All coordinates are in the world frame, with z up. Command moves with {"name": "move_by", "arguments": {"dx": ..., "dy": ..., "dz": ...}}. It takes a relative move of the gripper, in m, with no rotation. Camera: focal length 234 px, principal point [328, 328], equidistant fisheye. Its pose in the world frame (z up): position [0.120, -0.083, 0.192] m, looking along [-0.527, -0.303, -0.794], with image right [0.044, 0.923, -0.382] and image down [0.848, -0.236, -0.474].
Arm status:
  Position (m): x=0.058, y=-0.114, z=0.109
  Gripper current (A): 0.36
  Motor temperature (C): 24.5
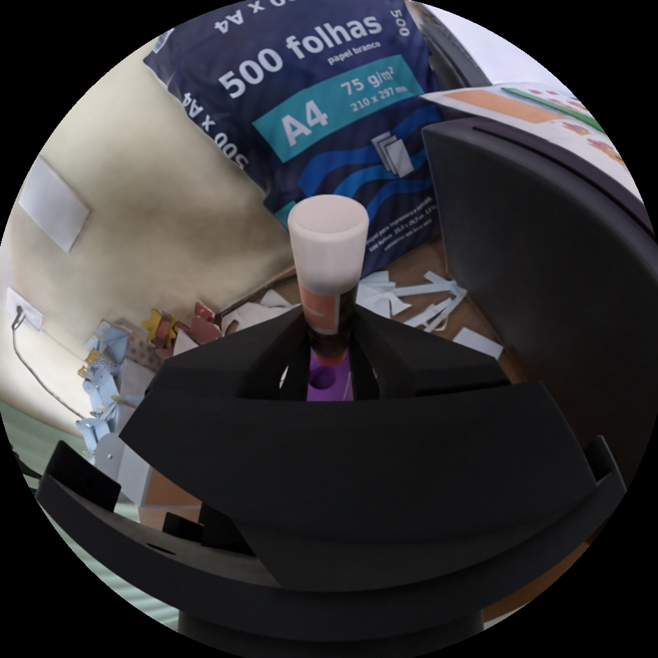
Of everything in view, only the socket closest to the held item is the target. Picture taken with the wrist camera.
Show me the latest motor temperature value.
24.5 C
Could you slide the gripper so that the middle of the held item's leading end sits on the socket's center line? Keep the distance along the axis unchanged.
{"name": "move_by", "arguments": {"dx": 0.002, "dy": -0.005, "dz": 0.002}}
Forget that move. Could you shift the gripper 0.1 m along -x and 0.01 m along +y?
{"name": "move_by", "arguments": {"dx": -0.100, "dy": 0.010, "dz": 0.000}}
